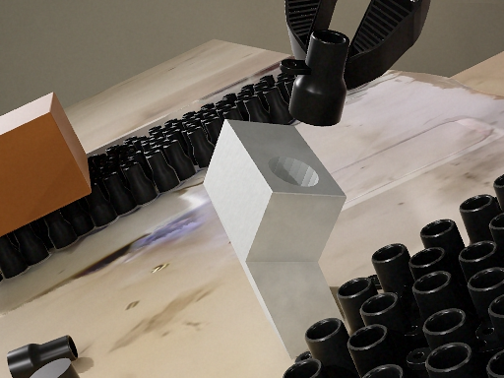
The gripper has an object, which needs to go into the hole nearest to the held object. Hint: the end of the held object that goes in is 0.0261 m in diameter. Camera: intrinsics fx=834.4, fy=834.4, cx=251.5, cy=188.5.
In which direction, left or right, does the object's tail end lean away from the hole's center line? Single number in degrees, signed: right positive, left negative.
-9
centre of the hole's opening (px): [293, 171]
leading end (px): [314, 113]
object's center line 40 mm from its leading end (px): [330, 38]
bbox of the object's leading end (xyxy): [288, 101, 341, 126]
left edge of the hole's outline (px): [268, 161]
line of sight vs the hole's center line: 62°
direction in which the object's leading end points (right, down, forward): [-0.14, 0.84, 0.53]

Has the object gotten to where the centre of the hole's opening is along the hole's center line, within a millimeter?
no
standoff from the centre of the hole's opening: 34 mm
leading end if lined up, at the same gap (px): [316, 114]
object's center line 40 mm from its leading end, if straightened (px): [343, 41]
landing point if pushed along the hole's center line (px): [292, 170]
